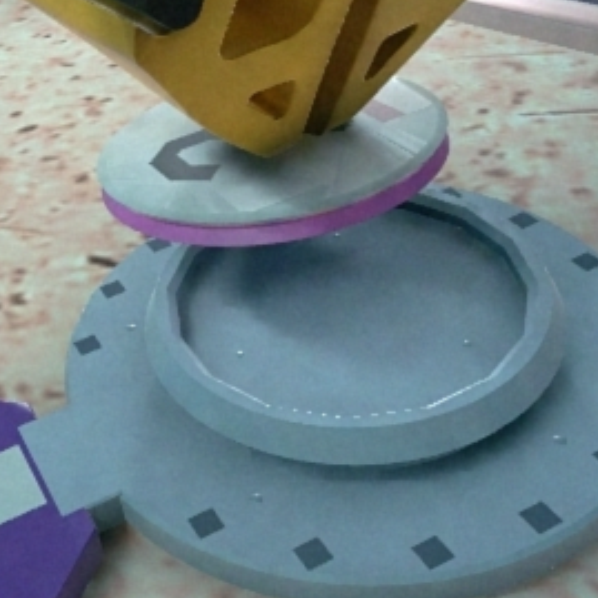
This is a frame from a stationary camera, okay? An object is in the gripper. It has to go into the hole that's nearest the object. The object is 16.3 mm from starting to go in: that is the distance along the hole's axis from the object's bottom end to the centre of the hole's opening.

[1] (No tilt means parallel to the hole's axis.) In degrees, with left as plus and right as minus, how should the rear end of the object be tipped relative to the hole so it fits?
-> -3.5°
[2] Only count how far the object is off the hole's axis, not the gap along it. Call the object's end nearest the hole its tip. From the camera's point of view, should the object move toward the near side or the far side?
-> Toward the near side.
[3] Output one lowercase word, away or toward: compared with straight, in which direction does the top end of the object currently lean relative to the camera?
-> away
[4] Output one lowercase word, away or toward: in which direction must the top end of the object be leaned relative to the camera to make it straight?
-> toward
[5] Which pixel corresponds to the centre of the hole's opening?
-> (345, 285)
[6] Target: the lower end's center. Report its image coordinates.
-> (270, 159)
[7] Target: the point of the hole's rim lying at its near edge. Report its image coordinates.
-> (359, 414)
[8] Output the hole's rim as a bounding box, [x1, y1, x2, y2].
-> [171, 188, 531, 412]
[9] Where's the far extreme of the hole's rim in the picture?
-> (334, 188)
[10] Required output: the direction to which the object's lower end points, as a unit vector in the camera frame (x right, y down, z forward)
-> [0.20, 0.87, 0.45]
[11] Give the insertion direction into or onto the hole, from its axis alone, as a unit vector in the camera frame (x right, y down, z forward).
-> [0.15, 0.82, 0.55]
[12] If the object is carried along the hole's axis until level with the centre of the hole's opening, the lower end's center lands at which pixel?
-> (280, 270)
